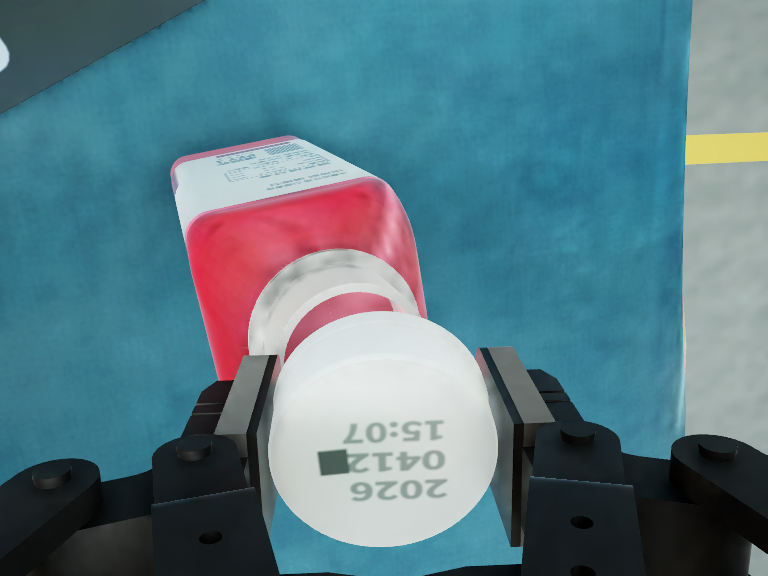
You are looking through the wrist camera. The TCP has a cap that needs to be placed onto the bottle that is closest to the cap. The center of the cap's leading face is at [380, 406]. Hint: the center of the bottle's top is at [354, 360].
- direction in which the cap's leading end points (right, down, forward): [-0.04, -0.40, 0.91]
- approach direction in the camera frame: [-0.28, -0.26, 0.92]
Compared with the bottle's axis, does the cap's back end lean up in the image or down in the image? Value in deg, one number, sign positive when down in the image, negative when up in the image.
7.7
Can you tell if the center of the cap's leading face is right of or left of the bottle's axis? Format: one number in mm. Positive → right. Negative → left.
0.3
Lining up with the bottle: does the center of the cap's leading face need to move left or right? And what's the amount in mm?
left, 0.3 mm
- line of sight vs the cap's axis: 32.2°
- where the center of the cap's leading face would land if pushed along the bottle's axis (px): [356, 370]
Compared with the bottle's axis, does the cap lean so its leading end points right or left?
right
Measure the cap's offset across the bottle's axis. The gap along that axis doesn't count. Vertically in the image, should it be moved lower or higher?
Higher
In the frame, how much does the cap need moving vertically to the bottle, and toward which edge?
2.3 mm, toward the top edge
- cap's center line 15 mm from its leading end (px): [383, 453]
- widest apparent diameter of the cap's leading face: 213 px
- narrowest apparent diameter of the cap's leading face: 181 px
